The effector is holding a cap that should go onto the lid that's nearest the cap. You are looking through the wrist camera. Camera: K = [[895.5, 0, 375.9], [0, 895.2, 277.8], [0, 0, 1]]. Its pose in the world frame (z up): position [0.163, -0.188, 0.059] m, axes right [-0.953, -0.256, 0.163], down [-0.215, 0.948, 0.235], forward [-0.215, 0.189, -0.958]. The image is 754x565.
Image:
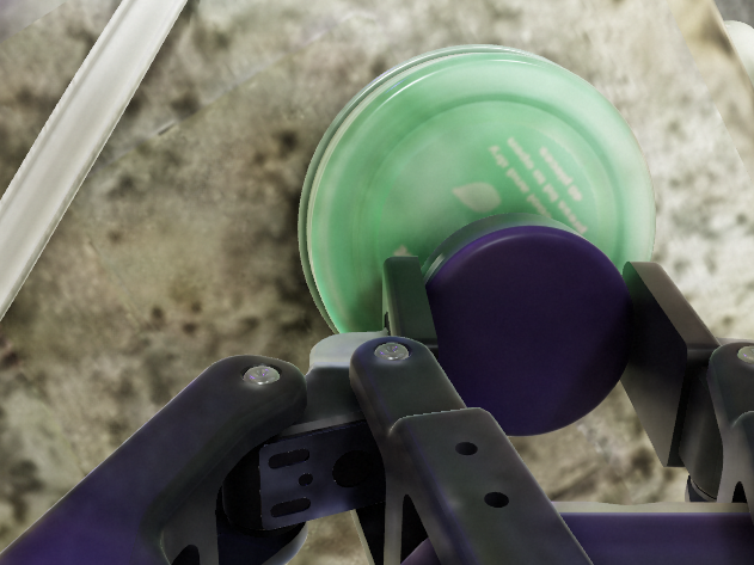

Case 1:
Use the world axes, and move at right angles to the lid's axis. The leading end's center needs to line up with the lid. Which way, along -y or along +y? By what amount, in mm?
13 mm -y

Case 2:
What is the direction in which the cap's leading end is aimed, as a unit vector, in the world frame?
[-0.09, -0.05, -0.99]

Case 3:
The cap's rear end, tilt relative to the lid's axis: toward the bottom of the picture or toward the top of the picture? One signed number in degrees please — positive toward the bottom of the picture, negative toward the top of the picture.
1

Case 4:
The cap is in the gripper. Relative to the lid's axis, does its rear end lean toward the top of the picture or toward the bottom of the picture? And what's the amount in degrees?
1 degree down

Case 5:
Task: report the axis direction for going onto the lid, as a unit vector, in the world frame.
[0.00, 0.00, -1.00]

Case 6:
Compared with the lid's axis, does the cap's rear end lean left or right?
left

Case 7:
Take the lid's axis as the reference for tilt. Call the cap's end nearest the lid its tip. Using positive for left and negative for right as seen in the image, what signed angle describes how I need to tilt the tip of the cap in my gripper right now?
6°

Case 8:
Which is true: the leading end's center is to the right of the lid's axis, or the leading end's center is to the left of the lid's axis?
right

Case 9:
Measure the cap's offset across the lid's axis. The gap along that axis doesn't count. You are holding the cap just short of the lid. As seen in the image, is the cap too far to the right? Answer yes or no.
Yes

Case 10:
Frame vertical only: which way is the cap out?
Toward the bottom

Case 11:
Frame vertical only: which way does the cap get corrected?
Toward the top

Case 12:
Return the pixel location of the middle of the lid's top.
(491, 237)

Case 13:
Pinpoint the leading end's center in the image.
(510, 313)

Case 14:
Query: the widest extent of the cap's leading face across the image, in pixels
207

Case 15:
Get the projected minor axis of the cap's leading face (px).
192

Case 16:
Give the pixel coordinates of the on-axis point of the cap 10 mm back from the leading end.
(521, 329)

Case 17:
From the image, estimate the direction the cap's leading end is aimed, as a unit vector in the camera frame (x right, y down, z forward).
[-0.06, -0.26, 0.96]

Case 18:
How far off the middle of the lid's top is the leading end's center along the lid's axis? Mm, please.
3 mm

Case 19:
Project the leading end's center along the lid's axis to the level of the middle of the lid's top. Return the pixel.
(505, 308)

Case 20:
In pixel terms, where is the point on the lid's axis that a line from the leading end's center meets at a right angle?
(496, 240)

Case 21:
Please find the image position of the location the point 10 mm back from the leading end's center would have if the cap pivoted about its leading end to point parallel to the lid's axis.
(527, 327)
